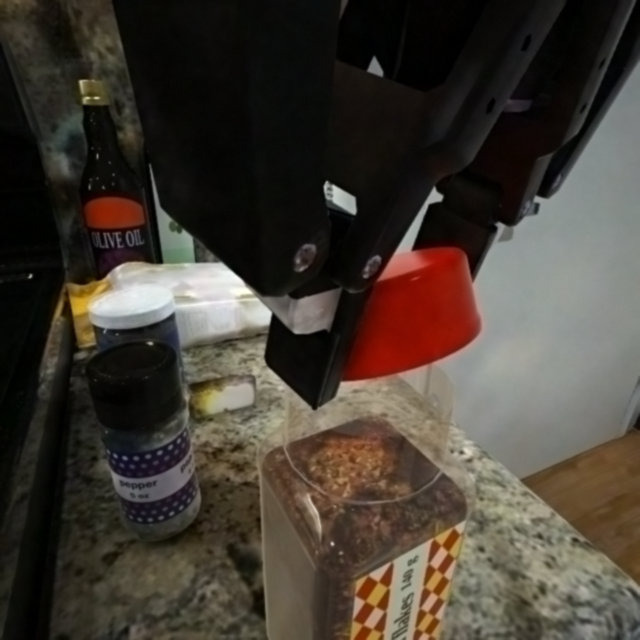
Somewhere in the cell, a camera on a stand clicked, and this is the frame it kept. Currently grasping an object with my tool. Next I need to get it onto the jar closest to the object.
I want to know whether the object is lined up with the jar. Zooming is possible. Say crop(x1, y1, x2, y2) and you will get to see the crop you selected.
crop(180, 240, 560, 620)
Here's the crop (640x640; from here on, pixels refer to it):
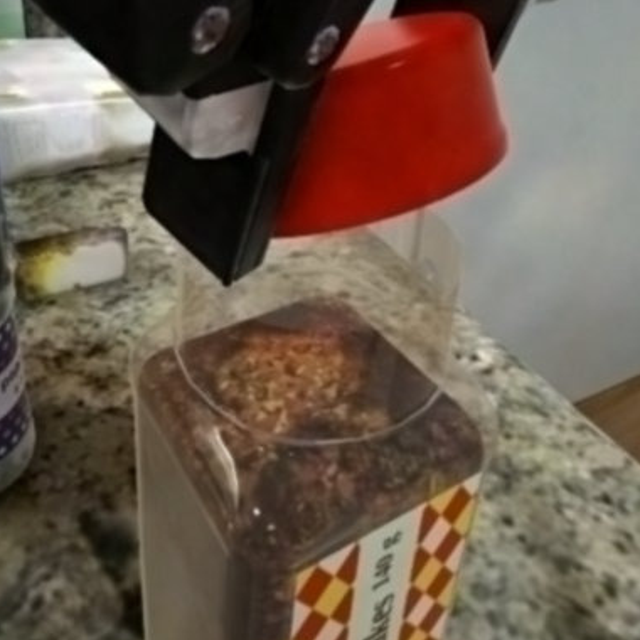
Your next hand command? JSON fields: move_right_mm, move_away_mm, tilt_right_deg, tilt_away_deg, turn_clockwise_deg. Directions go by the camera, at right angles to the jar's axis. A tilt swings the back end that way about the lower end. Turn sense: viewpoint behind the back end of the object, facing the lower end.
{"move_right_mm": -3.3, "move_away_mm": -4.4, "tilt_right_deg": 17, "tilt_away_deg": -10, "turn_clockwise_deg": 0}
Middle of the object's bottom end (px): (340, 171)
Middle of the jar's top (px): (316, 237)
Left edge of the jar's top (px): (178, 224)
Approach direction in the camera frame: [-0.01, 0.90, 0.43]
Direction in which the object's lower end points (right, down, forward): [0.26, 0.94, 0.21]
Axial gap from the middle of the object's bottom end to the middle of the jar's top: 11 mm
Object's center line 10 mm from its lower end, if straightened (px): (344, 119)
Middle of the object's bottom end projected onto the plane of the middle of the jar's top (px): (335, 226)
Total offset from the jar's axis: 5 mm
